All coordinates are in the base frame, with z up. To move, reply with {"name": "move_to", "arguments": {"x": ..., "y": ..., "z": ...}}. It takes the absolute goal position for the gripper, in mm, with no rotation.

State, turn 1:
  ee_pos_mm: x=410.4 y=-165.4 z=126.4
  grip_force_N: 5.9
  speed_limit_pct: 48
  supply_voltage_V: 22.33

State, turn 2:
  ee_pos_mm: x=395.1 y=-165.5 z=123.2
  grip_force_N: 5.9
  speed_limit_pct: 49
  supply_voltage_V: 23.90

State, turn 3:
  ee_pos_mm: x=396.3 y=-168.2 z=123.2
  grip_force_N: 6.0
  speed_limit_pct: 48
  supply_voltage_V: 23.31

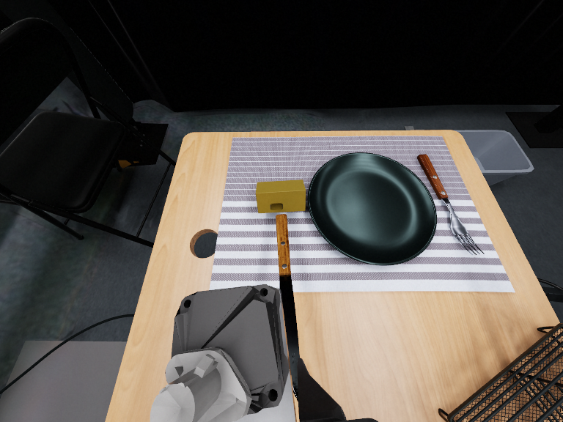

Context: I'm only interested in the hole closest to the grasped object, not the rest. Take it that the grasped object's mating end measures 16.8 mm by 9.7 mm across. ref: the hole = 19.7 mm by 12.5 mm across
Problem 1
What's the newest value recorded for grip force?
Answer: 6.0 N
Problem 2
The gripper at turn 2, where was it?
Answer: x=395.1 y=-165.5 z=123.2
